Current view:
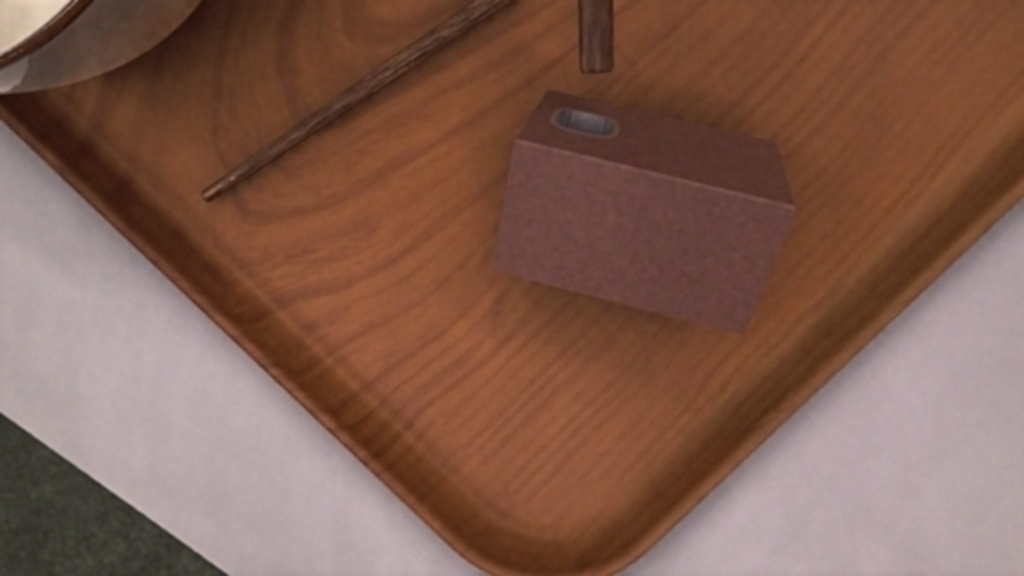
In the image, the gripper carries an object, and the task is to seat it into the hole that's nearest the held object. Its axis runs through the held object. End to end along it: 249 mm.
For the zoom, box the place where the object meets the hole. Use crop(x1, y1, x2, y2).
crop(500, 0, 760, 260)
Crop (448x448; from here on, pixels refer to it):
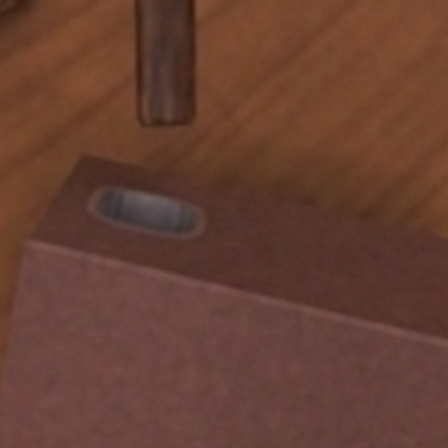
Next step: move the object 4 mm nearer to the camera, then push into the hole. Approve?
No. That move goes the wrong way. Tilt the object's tail end 14.4 deg to the right and 16.1 deg nearer to the camera, pivoting on its leading end. Shift the object 4 mm further from the camera. Then guide it straight in.
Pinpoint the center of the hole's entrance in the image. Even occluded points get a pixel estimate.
(147, 211)
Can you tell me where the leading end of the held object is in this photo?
(167, 126)
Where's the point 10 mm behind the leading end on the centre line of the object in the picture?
(165, 24)
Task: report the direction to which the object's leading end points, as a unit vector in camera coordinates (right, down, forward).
[0.05, 0.96, 0.27]
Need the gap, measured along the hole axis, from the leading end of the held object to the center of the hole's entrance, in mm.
11
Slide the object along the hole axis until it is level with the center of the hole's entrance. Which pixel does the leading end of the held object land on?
(144, 224)
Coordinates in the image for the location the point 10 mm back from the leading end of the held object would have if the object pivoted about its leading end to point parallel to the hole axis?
(189, 27)
